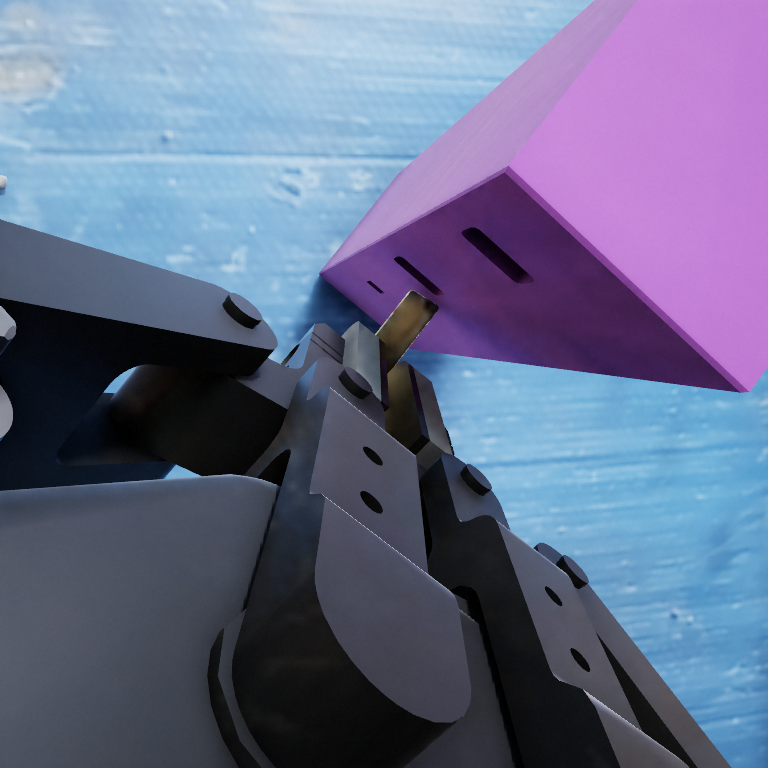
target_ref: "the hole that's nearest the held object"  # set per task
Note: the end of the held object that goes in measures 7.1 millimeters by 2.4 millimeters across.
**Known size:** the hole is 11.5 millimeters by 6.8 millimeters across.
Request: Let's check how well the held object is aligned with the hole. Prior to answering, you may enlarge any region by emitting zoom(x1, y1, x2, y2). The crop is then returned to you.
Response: zoom(370, 240, 500, 370)
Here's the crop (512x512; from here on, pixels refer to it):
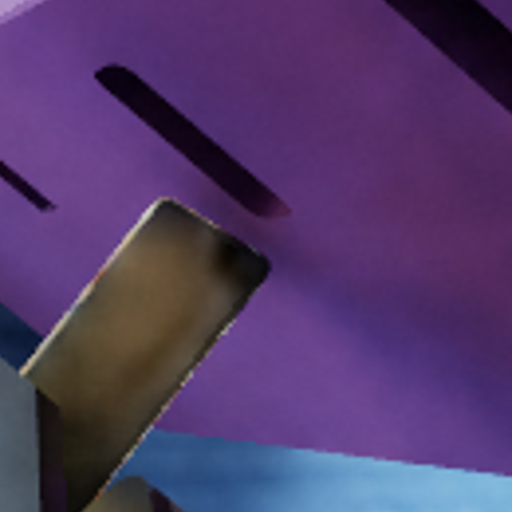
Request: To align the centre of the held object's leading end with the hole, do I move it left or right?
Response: Left
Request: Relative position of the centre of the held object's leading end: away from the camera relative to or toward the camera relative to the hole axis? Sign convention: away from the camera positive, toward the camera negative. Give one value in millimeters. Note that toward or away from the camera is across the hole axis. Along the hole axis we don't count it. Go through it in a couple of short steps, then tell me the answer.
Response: Leading end at (222, 223), hole at (192, 143)
Gap along the axis ≈ 0.5 mm
Pushed straight in, it lands at (228, 216)
Its miss has a component of 34.7 px away from the camera
Scale that way ≈ 4.19 px/mm
Offset = 34.7 / 4.19 = 8.3 mm
So: 8.3
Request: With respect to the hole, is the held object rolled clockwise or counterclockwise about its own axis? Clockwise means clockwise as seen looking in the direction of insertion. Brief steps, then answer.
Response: Across its leading end, its midline runs from (171, 181) to (274, 266)
Matched to the hole, that would run from (172, 181) to (272, 266)
So it's rolled about 5° counterclockwise
So: Counterclockwise
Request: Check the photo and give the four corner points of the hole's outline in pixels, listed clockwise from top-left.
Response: (87, 73), (120, 60), (299, 214), (259, 220)
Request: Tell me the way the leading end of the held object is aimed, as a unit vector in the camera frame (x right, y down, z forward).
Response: [0.61, -0.79, 0.08]
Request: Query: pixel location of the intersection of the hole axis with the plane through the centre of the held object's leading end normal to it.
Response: (186, 151)
